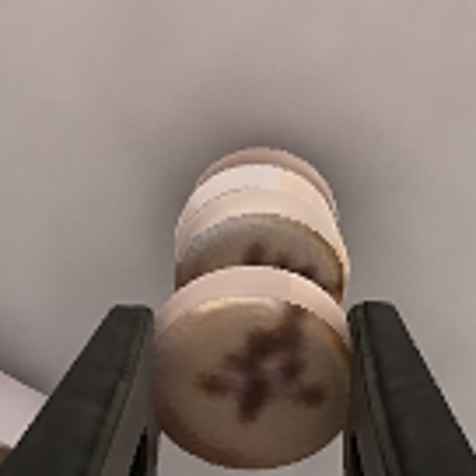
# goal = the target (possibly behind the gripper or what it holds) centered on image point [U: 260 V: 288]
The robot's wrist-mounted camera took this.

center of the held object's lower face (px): (252, 352)
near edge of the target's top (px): (264, 213)
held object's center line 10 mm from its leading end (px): (250, 391)

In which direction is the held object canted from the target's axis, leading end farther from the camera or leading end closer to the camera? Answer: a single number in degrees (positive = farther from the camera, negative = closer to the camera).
+8
